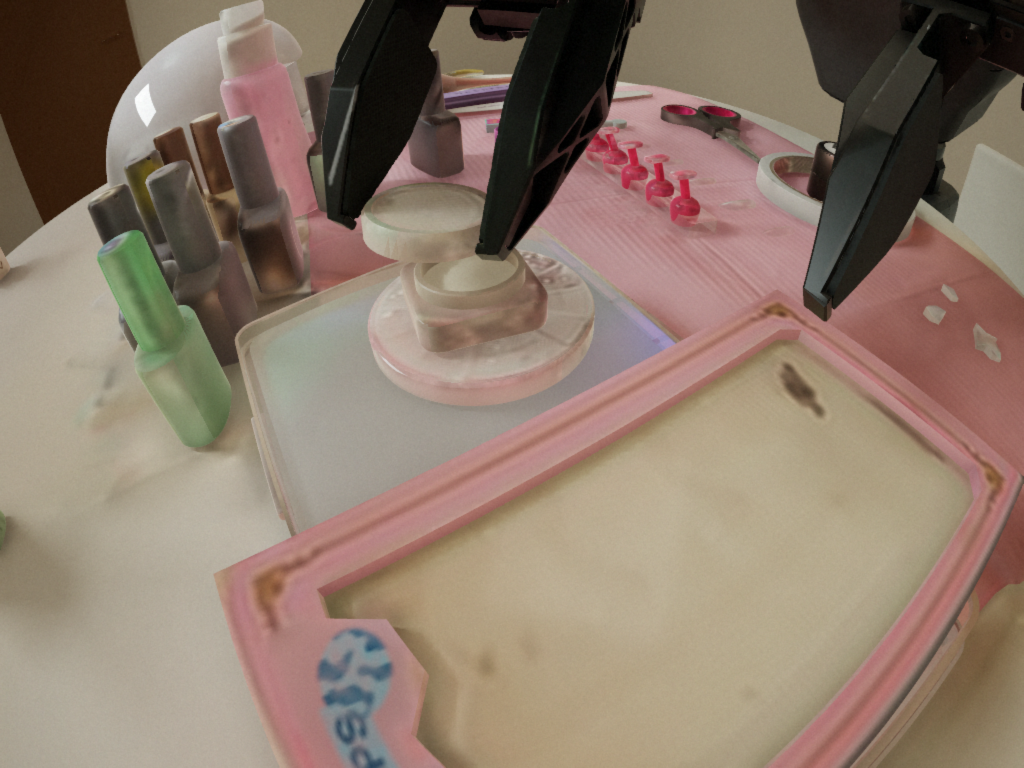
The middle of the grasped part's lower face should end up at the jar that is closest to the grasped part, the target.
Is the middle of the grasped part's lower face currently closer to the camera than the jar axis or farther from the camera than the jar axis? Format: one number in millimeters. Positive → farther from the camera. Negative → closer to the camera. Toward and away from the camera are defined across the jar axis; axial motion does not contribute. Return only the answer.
+3.1
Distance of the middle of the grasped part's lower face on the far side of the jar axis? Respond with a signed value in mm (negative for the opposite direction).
+3.1
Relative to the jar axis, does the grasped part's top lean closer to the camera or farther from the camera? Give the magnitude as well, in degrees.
0°
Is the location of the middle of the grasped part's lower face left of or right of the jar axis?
left
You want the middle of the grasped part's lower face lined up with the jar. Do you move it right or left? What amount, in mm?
right, 7.7 mm
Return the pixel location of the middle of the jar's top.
[468, 265]
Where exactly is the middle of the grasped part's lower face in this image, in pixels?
[430, 231]
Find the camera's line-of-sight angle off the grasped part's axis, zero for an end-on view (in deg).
63°
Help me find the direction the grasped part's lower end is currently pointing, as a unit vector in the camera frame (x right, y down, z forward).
[-0.07, 0.73, 0.68]
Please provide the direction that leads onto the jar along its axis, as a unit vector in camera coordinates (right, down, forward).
[0.05, 0.72, 0.70]
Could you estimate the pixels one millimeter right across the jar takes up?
4.3
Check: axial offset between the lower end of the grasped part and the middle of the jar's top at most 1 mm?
no
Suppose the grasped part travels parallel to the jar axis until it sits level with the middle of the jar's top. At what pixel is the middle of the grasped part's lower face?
[435, 262]
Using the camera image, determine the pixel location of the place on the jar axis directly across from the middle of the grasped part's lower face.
[465, 232]
